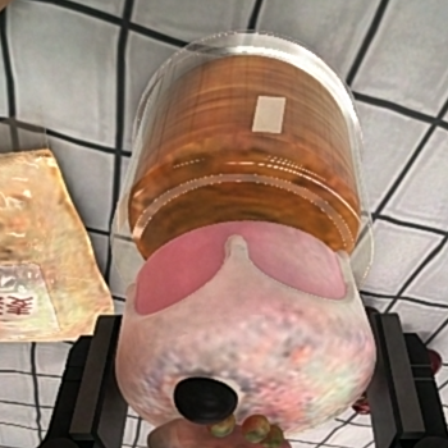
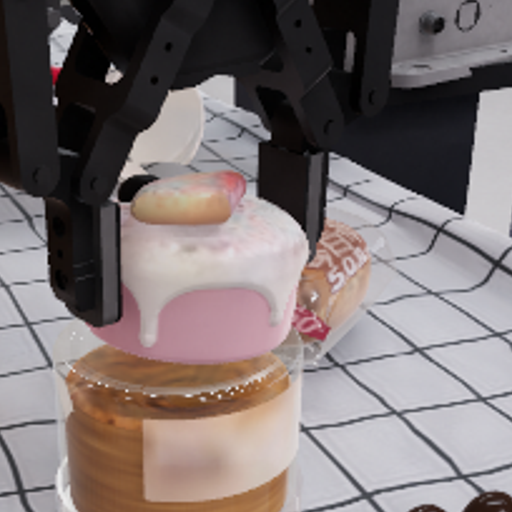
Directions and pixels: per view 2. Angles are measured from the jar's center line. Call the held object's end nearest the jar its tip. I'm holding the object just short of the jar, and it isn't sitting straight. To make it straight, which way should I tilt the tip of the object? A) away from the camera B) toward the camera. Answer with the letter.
A
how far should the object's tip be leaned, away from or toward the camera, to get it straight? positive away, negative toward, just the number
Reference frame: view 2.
+3°
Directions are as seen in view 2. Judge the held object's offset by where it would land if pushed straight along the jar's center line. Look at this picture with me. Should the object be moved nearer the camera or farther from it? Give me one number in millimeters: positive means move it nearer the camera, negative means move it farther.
-3 mm
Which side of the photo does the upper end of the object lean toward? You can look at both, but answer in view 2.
The right.
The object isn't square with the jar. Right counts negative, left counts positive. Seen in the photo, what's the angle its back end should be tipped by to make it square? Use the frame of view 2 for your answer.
5°
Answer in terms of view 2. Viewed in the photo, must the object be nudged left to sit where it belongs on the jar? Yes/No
Yes
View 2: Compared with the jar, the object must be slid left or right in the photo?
Left
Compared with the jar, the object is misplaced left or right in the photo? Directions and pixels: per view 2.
Right
